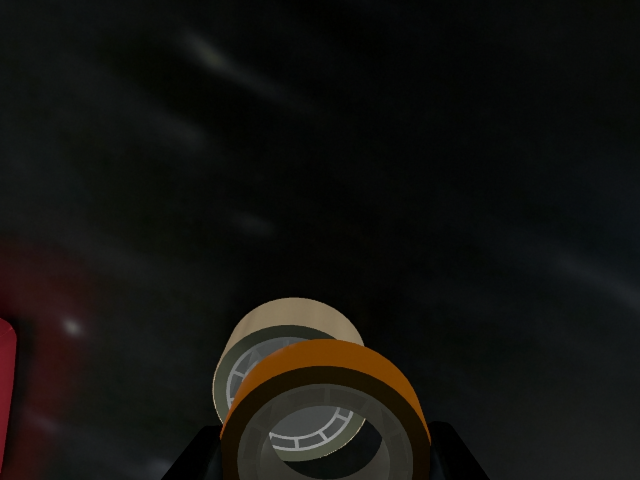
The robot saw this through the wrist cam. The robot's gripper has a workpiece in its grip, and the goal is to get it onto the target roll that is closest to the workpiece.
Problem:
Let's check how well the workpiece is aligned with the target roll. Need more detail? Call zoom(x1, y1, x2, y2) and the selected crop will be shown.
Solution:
zoom(150, 110, 520, 480)
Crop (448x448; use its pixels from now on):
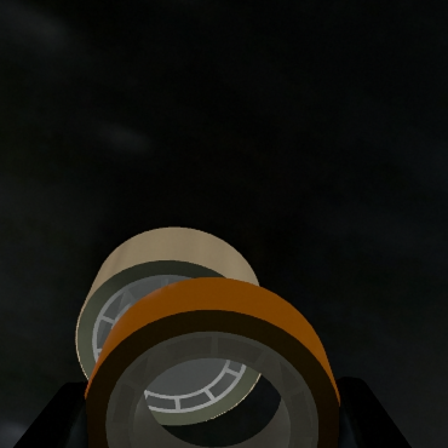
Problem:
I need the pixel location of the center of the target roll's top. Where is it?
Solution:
(170, 346)
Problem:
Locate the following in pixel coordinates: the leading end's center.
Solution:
(212, 386)
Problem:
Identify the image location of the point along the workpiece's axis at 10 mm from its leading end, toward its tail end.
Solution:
(211, 421)
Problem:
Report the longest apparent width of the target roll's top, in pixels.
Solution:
194
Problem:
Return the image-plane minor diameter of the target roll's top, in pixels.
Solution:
167
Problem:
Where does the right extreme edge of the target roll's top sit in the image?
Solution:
(267, 355)
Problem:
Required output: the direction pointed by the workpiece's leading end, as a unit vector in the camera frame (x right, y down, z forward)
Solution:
[0.03, -0.19, 0.98]
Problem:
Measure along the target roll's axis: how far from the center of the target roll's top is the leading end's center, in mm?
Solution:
20 mm
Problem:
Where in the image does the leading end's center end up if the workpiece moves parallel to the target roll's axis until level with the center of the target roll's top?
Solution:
(214, 326)
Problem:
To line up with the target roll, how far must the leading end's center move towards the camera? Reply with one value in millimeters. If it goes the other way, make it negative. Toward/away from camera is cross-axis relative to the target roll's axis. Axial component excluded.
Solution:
-6
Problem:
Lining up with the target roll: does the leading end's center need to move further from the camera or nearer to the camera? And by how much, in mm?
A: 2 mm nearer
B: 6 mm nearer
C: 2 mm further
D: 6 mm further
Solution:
D
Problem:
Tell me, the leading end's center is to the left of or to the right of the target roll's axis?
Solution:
right
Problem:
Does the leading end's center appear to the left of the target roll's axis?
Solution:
no
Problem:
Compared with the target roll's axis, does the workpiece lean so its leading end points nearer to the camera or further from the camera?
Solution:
further
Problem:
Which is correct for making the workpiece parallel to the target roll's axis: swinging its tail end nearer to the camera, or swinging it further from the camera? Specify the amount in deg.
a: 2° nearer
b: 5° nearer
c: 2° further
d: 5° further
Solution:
d
